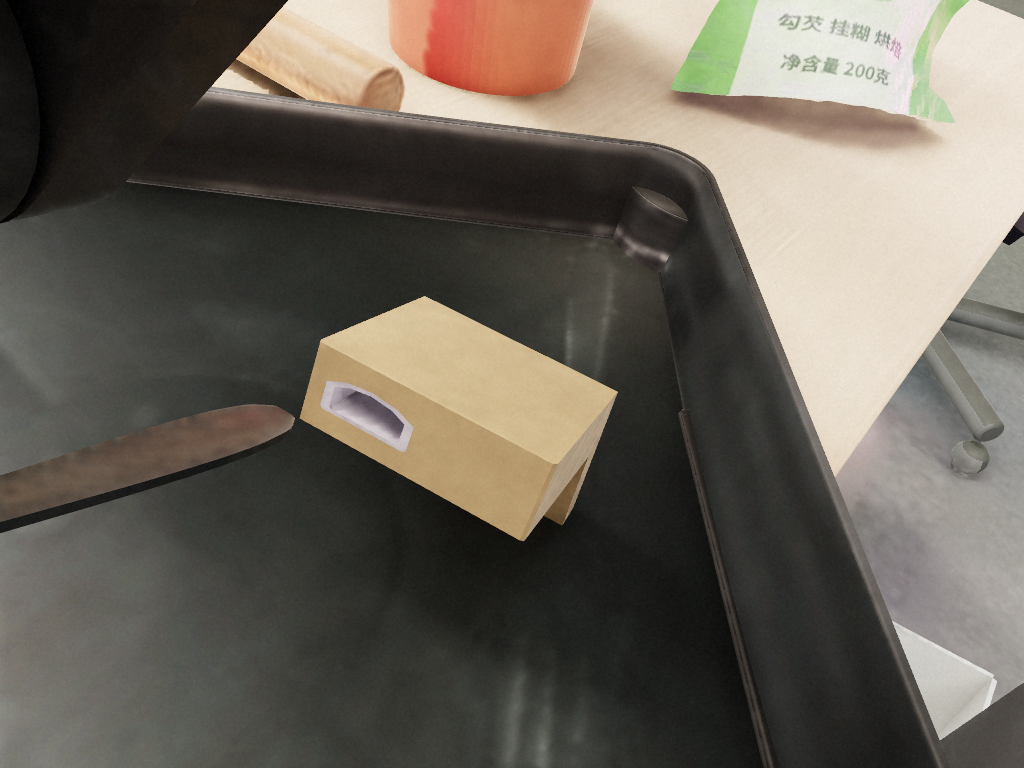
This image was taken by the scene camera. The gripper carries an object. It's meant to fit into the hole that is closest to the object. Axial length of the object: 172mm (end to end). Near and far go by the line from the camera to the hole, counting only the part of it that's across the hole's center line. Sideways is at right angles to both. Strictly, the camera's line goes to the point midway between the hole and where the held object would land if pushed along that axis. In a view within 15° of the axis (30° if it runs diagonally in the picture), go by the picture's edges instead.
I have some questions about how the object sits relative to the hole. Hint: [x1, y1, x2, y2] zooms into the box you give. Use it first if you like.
[50, 230, 460, 640]
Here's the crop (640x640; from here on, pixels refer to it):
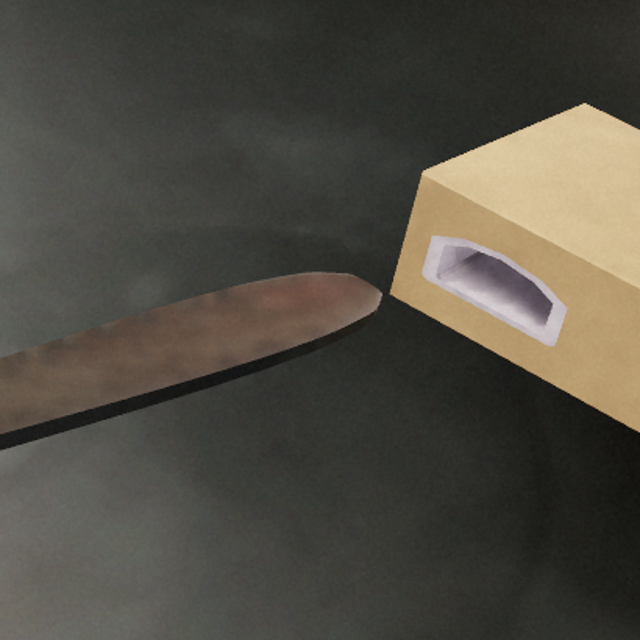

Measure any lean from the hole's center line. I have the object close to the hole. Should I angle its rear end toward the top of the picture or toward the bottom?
Bottom

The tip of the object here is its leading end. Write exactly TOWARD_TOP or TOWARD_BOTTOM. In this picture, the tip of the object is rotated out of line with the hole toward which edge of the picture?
TOWARD_BOTTOM

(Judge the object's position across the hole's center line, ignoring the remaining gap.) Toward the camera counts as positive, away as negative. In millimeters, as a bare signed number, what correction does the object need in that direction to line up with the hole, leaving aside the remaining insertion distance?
7.9

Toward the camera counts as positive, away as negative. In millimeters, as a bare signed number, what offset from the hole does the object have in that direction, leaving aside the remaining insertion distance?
-7.9

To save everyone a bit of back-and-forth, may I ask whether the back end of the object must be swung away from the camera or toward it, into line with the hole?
Away

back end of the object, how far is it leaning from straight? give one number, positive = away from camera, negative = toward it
-8°
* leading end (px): [362, 288]
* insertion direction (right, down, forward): [0.36, -0.29, 0.89]
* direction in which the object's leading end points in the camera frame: [0.30, -0.13, 0.95]
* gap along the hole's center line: 10.4 mm
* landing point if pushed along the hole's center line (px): [417, 259]
